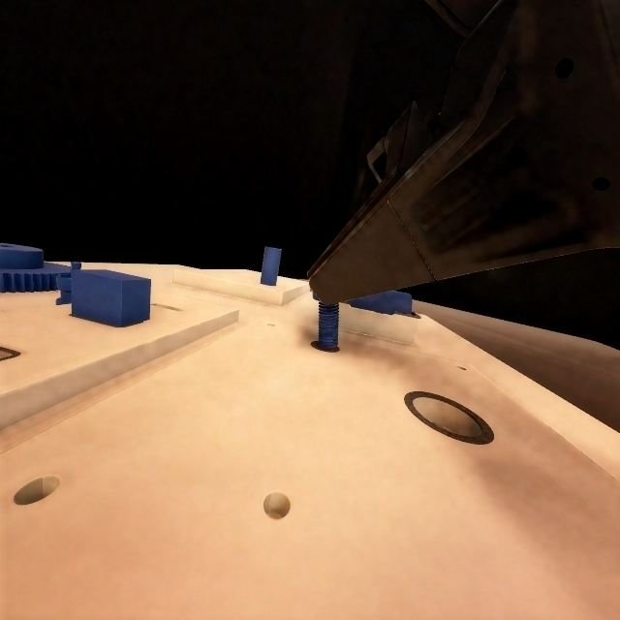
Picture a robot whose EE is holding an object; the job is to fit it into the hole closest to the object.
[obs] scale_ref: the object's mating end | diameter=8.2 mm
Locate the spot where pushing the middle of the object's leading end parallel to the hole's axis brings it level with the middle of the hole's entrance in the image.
[327, 348]

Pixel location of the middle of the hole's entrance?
[325, 346]

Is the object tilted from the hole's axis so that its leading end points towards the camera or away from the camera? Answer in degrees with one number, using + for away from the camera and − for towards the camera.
7

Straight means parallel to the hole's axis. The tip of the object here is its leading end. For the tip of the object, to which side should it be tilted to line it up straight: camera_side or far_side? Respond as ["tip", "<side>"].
["tip", "camera_side"]

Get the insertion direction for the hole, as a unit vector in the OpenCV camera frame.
[-0.18, 0.96, 0.20]

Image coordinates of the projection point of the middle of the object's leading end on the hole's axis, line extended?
[325, 342]

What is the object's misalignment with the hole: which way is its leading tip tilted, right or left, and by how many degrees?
Right, 9 degrees

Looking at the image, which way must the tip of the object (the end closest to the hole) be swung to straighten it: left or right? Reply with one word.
left

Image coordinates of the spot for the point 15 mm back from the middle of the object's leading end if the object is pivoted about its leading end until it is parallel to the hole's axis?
[335, 310]

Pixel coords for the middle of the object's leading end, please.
[328, 344]

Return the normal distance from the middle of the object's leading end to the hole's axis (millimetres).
2.8 mm

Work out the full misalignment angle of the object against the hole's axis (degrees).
12 deg
